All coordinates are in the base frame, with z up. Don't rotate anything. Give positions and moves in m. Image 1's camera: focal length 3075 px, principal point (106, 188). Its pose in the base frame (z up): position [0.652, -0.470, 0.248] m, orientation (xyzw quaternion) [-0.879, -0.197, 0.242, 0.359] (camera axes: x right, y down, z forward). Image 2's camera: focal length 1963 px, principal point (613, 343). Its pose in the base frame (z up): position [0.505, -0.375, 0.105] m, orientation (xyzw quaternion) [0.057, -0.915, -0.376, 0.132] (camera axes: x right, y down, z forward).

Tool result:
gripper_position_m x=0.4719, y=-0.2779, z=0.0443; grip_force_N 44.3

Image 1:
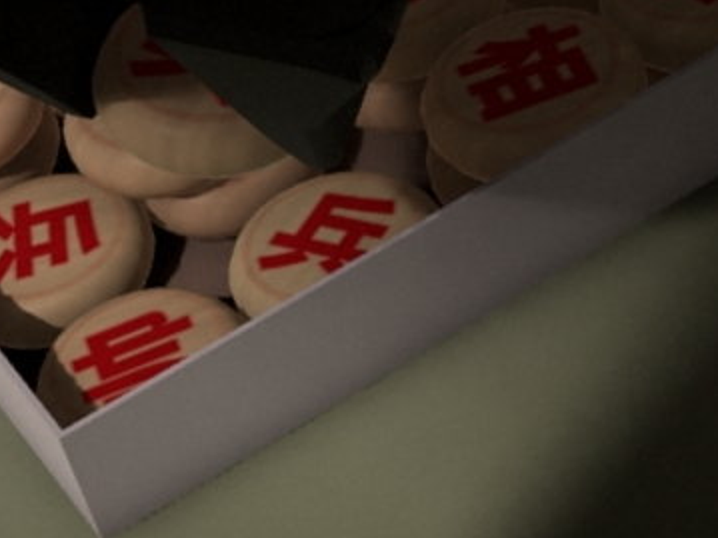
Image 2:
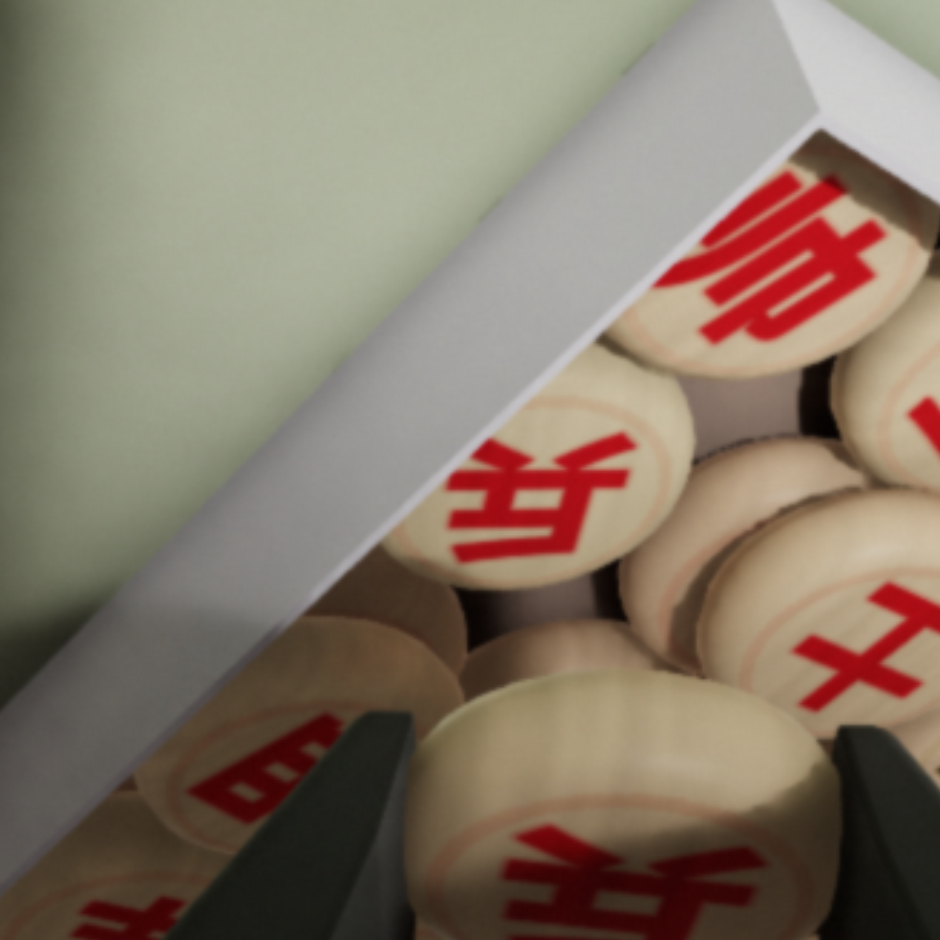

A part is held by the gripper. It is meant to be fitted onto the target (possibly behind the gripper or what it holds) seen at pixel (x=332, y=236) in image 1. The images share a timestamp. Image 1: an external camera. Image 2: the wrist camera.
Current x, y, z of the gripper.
x=0.4719, y=-0.2779, z=0.0443
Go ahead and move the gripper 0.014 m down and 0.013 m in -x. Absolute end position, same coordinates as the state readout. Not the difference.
x=0.4589, y=-0.2779, z=0.0303
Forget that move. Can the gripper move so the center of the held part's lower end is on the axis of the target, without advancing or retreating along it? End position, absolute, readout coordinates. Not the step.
x=0.4690, y=-0.2640, z=0.0443
